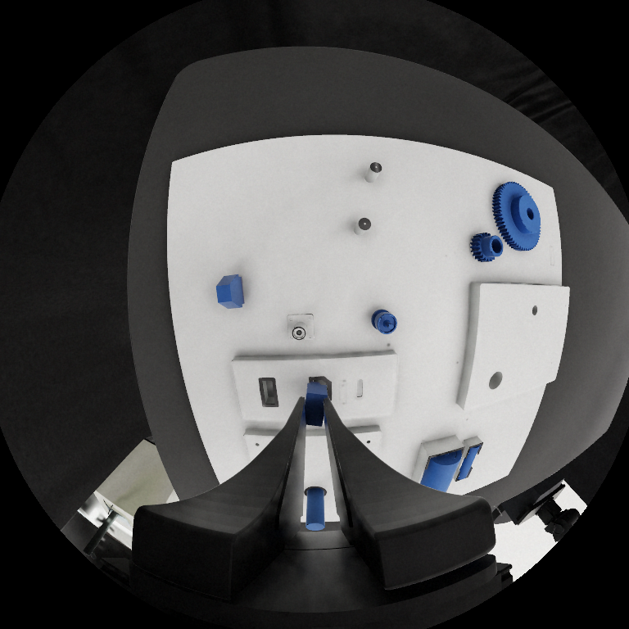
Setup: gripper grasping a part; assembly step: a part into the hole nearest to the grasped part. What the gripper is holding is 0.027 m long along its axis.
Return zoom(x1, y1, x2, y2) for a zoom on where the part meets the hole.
zoom(270, 340, 370, 440)
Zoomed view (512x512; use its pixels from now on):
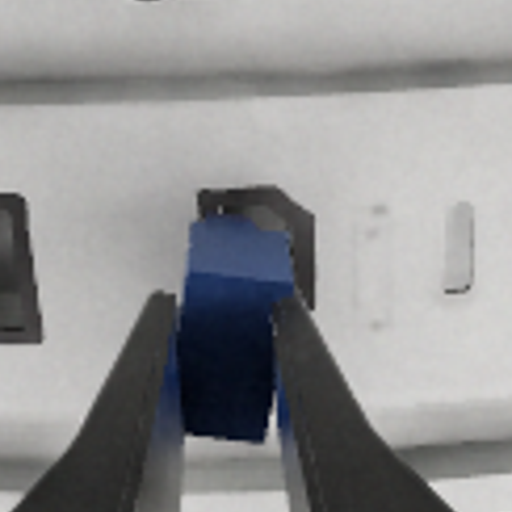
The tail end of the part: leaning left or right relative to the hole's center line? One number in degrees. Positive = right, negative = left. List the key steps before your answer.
Leading end at (226, 272)
20 mm back along its center line: (227, 334)
If it were straight, that would be at (224, 351)
The difference has a component of 2.8 px right
At about 8.42 px/mm, that's 2.8 / 8.42 = 0.3 mm
Its tail end leans asin(0.3 / 20) = 1° that way, so its leading end points left
Answer: 1
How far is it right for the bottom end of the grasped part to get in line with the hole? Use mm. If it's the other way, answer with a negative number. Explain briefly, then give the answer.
Leading end at (226, 272), hole at (258, 265)
Gap along the axis ≈ 2.0 mm
Pushed straight in, it lands at (226, 265)
Its miss has a component of 31.9 px left
Scale that way ≈ 7.36 px/mm
Offset = 31.9 / 7.36 = 4.3 mm
Answer: 4.3
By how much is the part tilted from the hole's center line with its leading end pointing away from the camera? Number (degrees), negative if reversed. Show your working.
If it were straight, the part would be seen about 29° from end-on
It's seen about 22° from end-on
Its tail end leans 29 - 22 = 7° towards the camera, so its leading end points away from the camera
Answer: 7
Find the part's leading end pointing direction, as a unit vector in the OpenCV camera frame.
[-0.01, -0.05, 1.00]
